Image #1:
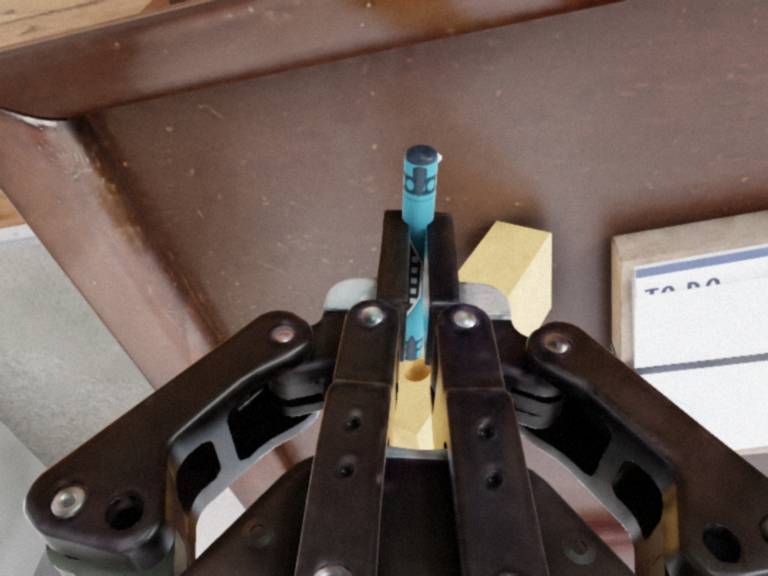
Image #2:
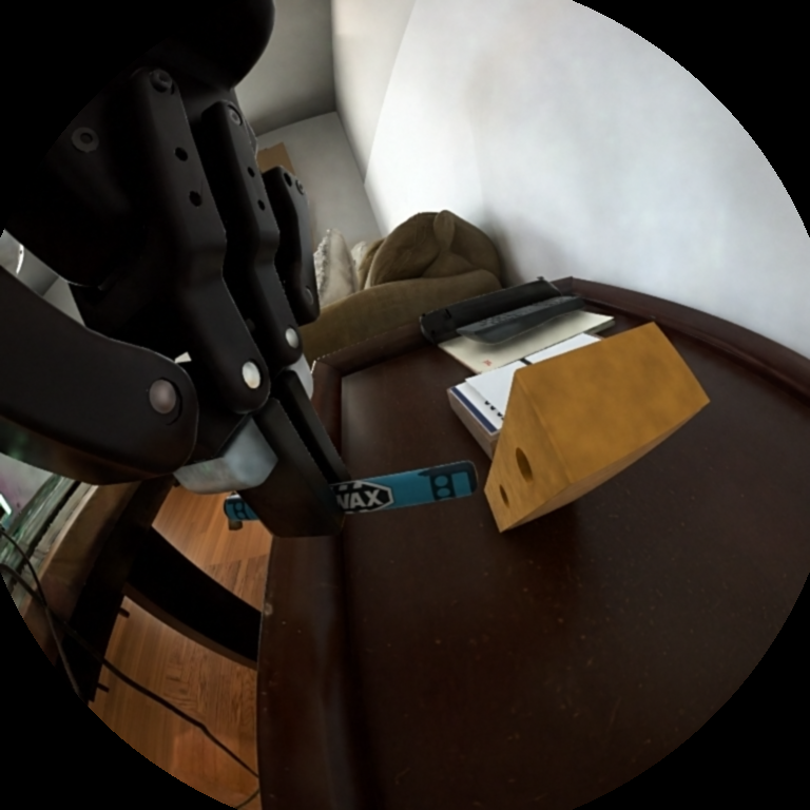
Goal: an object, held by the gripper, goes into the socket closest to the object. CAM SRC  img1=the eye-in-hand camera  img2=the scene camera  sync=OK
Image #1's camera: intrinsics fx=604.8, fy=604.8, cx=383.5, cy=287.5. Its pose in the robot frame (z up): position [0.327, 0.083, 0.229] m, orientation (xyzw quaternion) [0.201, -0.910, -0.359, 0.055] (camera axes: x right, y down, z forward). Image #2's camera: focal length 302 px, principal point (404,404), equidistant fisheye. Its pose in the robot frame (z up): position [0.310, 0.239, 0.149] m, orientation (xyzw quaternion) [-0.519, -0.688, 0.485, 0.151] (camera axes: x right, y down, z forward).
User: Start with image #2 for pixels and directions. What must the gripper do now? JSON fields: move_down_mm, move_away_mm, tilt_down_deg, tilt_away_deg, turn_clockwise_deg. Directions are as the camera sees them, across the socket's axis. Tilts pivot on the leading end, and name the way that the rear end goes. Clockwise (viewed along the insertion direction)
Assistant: {"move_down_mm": 2.2, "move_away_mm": 2.9, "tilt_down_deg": 9, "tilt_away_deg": -6, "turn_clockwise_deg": 0}
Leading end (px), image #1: (409,354)
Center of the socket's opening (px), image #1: (416,370)
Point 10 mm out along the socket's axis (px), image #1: (412,350)
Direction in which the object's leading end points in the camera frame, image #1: [-0.01, 0.72, 0.69]
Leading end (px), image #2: (477,475)
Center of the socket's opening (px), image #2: (523,466)
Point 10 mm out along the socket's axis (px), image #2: (487,480)
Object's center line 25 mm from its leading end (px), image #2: (377,492)
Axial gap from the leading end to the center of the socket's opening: 12.2 mm
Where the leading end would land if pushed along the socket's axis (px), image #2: (523,456)
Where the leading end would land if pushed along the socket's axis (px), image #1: (415,378)

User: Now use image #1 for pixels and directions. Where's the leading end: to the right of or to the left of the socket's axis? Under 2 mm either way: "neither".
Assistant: neither

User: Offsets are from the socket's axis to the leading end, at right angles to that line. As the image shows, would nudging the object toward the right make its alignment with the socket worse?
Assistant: No
